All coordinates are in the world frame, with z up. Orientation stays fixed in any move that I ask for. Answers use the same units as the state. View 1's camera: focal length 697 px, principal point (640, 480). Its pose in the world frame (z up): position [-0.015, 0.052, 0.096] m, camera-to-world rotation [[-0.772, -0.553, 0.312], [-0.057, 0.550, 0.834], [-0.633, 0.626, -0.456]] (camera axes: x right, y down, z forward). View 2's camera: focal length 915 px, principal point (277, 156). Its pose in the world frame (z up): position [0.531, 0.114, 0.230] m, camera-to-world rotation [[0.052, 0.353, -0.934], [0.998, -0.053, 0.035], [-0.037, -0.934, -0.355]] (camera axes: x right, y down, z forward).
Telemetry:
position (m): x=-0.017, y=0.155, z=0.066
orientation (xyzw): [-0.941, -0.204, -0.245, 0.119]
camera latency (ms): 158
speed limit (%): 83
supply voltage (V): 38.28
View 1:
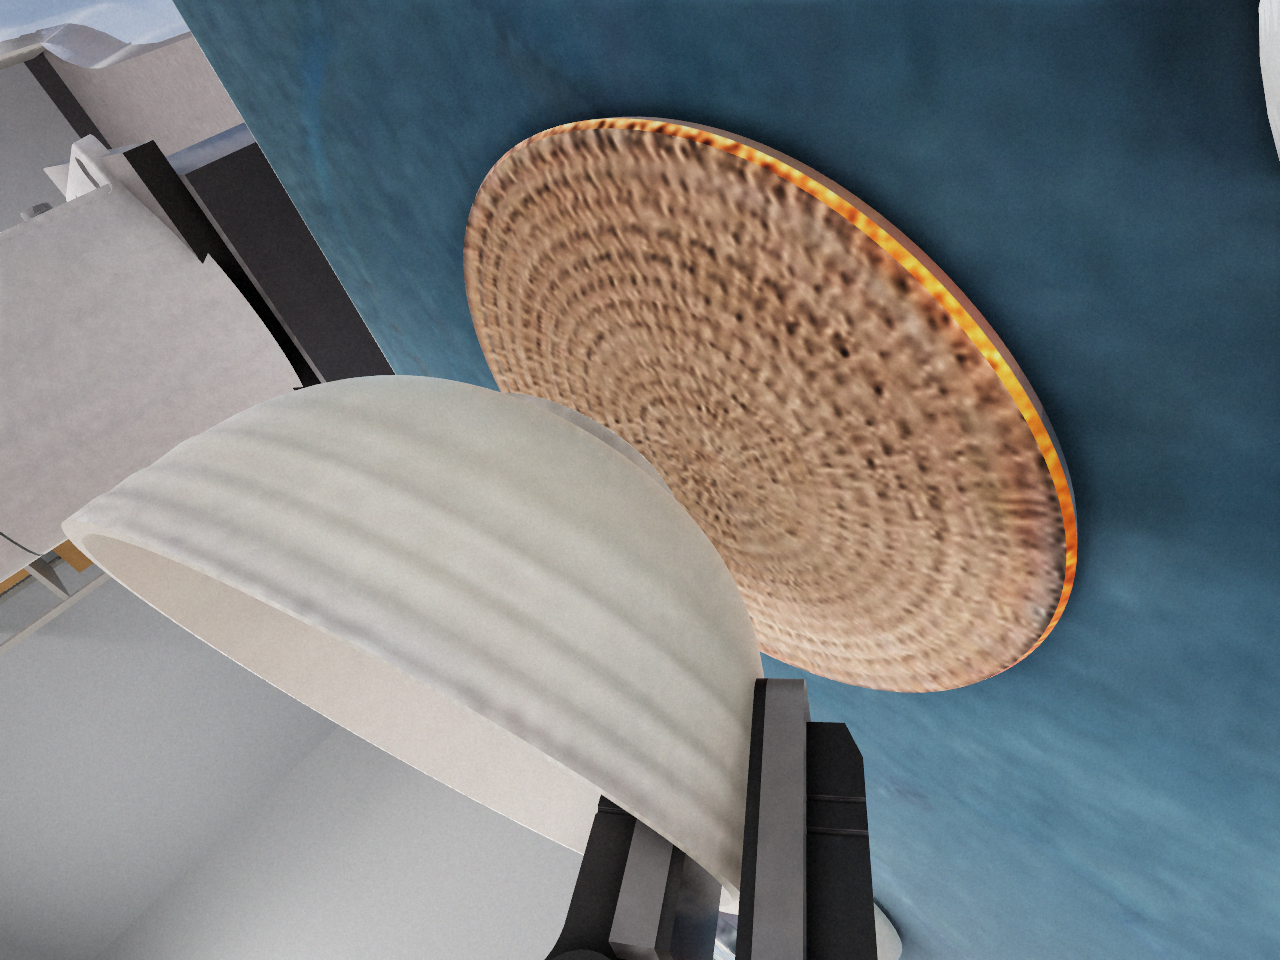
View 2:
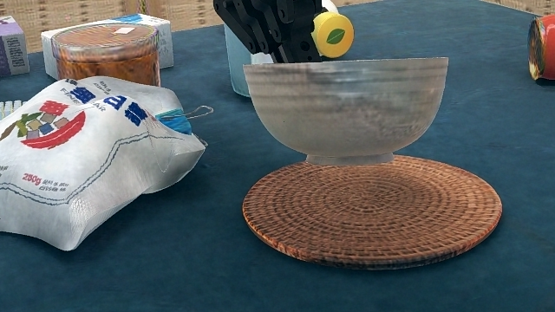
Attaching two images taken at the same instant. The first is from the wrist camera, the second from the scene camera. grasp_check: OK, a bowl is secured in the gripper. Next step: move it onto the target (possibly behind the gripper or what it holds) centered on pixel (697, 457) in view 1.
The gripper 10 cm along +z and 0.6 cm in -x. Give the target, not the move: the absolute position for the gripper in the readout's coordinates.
x=-0.023, y=0.155, z=0.166
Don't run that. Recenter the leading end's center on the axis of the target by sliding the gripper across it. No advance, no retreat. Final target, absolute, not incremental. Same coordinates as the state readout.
x=-0.029, y=0.167, z=0.066
